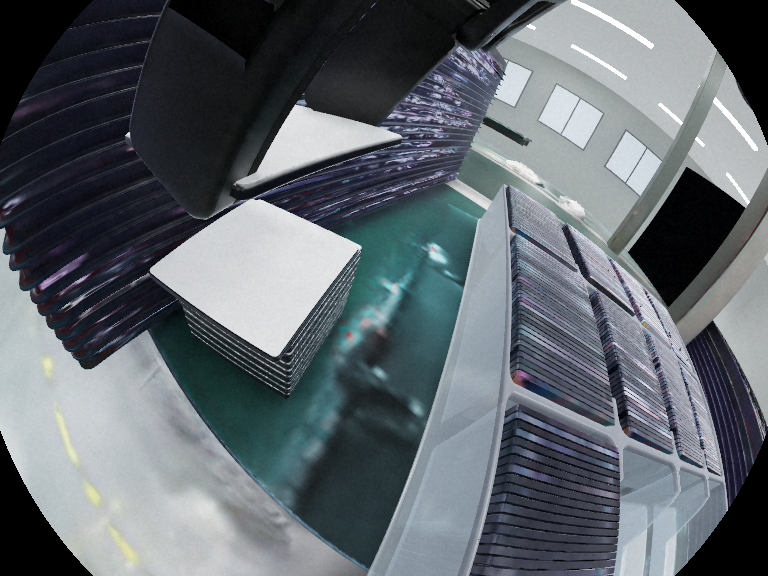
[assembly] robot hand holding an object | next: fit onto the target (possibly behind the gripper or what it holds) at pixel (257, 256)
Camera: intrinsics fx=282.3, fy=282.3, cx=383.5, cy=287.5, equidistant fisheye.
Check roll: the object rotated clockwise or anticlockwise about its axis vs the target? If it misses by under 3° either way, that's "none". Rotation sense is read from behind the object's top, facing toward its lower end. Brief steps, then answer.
Across its lower end, its midline runs from (162, 163) to (328, 120)
Matched to the target, that would run from (171, 166) to (319, 118)
So it's rolled about 8° clockwise
Answer: clockwise
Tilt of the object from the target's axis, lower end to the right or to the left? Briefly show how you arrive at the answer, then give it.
Lower end at (263, 132)
10 mm back along its center line: (269, 87)
If it were straight, that would be at (271, 87)
The difference has a component of 2.7 px to the left
At about 4.83 px/mm, that's 2.7 / 4.83 = 0.6 mm
Its top leans asin(0.6 / 10) = 3° that way, so its lower end points to the right
Answer: right
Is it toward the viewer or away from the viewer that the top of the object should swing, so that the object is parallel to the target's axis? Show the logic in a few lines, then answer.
If it were straight, the object would be seen about 73° from end-on
It's seen about 75° from end-on
Its top leans 75 - 73 = 2° away from the viewer, so its lower end points toward the viewer
Answer: toward
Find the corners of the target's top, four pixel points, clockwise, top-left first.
(145, 270), (251, 197), (361, 247), (277, 361)
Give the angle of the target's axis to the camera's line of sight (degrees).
49
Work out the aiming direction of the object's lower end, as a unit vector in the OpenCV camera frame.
[-0.25, 0.70, 0.67]
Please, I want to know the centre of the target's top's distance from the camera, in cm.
8.2 cm
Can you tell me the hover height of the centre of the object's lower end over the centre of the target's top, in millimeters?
35.2
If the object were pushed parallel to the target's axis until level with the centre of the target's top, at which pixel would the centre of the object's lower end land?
(254, 255)
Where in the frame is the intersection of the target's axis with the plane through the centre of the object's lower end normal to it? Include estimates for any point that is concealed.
(268, 133)
